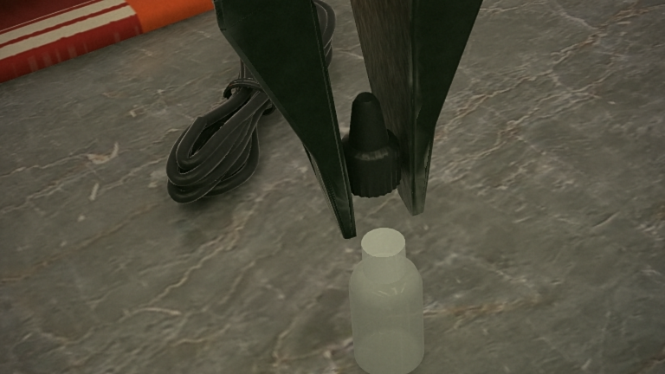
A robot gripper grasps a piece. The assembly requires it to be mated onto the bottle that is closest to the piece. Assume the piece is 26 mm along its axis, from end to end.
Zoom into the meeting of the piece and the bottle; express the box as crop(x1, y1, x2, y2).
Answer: crop(250, 50, 510, 310)
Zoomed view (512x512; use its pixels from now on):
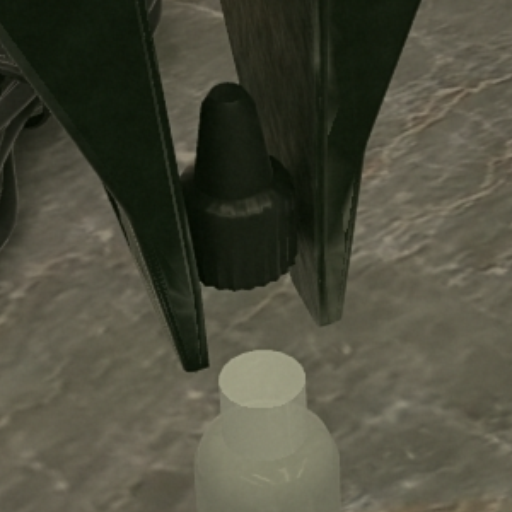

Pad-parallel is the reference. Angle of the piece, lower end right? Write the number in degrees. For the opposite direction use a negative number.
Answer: -0.9
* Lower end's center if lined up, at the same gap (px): (254, 250)

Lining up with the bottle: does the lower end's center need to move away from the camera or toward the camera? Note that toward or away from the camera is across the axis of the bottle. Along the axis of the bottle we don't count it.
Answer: Away

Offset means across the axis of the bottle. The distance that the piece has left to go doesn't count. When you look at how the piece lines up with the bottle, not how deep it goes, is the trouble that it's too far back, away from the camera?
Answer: No

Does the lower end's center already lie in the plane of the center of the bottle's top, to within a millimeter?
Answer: No
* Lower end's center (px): (238, 254)

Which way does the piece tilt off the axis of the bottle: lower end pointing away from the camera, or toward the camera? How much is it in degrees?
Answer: 0.8 degrees toward

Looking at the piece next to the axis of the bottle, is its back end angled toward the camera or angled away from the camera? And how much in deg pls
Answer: 0.8 degrees away

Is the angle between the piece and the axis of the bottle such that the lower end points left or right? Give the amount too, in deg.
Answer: 0.5 degrees right
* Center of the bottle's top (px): (261, 378)
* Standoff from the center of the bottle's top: 22.5 mm
